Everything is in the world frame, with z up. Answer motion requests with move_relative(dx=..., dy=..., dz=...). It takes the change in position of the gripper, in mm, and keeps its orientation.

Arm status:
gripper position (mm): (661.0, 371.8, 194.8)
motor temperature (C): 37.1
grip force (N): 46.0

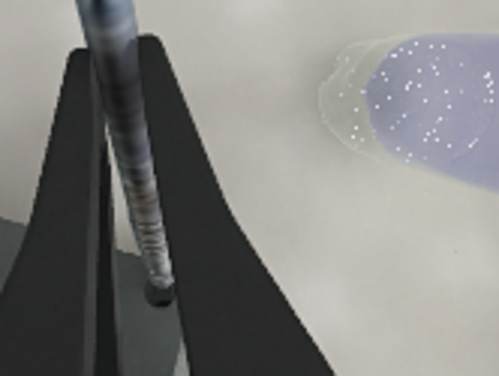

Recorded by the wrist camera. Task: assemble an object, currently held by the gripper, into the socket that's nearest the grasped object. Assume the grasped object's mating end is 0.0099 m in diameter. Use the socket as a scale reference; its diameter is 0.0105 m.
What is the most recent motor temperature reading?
37.1 C
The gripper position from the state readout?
(661.0, 371.8, 194.8)
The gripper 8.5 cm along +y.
move_relative(dx=0.0, dy=85.0, dz=0.0)
